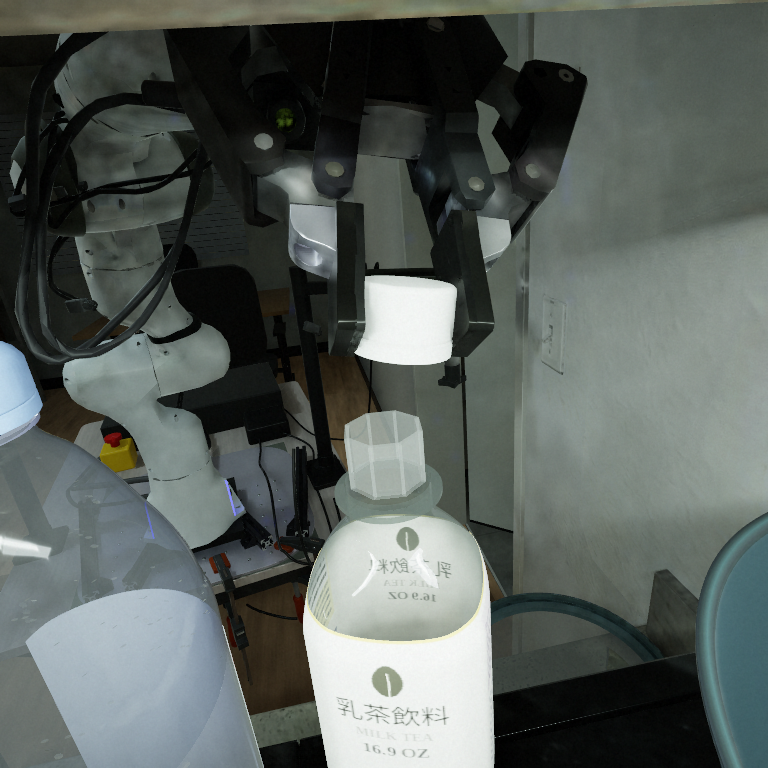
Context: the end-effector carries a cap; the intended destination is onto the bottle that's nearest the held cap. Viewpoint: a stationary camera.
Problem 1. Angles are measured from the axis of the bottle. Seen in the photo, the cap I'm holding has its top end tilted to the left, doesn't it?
No

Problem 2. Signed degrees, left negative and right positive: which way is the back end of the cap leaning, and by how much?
+9°

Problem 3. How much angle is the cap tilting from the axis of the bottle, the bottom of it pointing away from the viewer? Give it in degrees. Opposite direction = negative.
-4

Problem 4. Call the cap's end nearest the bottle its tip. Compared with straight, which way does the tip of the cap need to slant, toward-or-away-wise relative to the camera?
Away from the camera

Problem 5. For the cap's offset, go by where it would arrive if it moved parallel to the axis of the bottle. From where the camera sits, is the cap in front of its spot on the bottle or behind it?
behind

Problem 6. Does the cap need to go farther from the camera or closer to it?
Closer to the camera, by 8 mm.
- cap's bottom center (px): (400, 350)
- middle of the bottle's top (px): (382, 427)
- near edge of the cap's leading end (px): (403, 365)
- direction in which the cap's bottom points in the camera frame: [-0.07, 0.95, 0.31]
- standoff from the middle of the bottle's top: 20 mm
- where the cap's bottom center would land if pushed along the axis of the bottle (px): (405, 413)
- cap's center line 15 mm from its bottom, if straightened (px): (396, 299)
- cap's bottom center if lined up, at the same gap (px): (376, 362)
